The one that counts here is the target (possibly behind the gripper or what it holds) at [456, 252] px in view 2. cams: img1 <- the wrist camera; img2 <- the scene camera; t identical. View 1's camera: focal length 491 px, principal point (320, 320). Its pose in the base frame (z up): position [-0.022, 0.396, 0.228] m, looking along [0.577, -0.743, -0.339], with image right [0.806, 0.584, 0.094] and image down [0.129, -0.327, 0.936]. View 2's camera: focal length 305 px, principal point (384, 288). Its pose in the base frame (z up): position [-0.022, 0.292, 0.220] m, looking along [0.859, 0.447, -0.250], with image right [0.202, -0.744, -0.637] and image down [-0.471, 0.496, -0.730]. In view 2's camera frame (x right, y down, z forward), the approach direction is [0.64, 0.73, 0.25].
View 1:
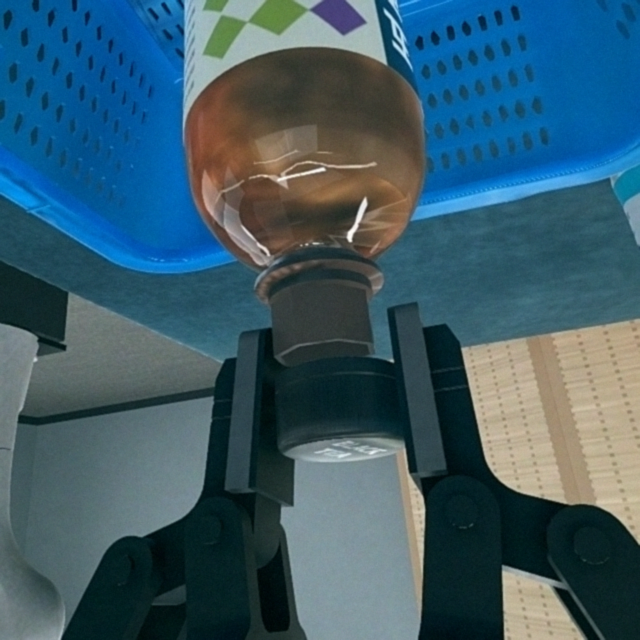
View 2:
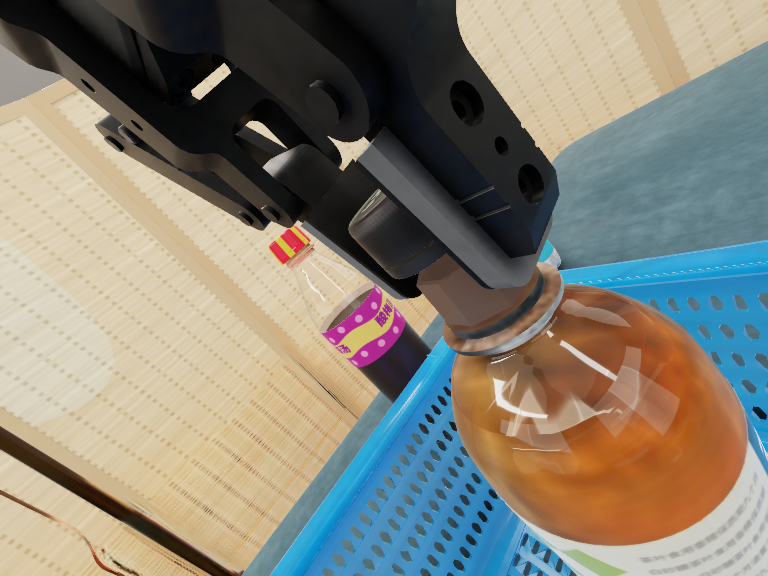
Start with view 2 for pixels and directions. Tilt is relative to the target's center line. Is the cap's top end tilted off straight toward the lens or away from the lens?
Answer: Toward the lens, 4.5 degrees.
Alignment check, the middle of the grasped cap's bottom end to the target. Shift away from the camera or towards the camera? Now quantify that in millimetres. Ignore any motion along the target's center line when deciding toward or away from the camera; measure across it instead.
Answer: towards, 2.3 mm
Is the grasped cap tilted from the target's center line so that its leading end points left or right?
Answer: right
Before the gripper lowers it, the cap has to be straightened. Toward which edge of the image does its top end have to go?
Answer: Right
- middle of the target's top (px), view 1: (326, 355)
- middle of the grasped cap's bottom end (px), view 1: (339, 379)
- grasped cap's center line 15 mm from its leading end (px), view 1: (344, 444)
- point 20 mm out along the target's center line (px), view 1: (335, 441)
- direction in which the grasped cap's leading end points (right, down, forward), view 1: [-0.05, -0.90, 0.44]
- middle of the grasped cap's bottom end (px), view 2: (436, 233)
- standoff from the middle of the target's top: 6.2 mm
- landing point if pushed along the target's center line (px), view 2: (450, 252)
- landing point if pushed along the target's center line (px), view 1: (336, 354)
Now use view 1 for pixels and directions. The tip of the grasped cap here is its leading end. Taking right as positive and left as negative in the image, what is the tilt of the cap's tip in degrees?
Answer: 1.9°
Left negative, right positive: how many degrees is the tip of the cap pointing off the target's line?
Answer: 1.9°
